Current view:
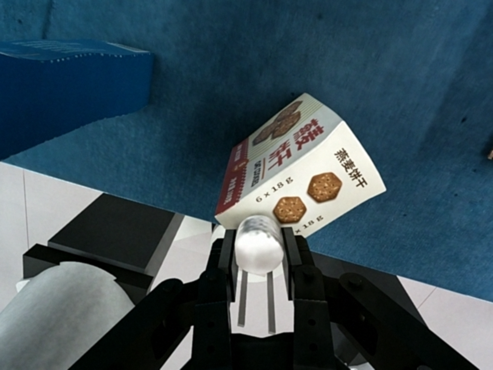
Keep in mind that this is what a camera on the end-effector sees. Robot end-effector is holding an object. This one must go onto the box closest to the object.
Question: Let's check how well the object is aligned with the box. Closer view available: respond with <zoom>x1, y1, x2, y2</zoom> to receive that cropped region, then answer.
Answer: <zoom>200, 150, 350, 300</zoom>
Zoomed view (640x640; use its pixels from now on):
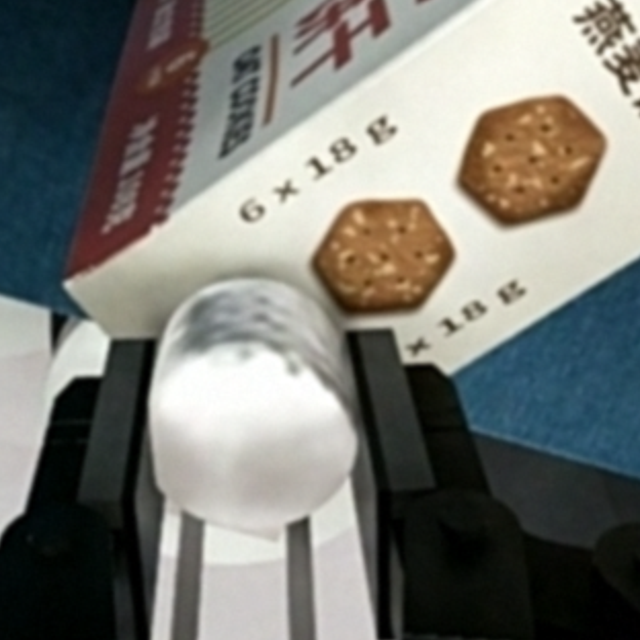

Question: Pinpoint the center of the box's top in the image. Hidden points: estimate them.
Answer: x=344, y=285

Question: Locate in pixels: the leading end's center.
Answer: x=250, y=351

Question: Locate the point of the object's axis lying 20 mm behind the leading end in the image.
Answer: x=247, y=443

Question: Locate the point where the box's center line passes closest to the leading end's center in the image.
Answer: x=347, y=311

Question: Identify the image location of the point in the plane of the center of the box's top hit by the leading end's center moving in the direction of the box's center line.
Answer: x=251, y=324

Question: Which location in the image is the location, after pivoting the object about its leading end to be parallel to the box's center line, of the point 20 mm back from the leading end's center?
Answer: x=249, y=442

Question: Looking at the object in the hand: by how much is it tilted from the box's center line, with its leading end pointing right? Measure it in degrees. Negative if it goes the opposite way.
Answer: 1

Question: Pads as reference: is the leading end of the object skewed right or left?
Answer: right

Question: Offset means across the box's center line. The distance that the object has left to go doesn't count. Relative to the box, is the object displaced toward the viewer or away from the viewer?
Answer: Away from the viewer

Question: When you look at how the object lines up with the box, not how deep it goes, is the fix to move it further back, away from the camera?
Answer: No
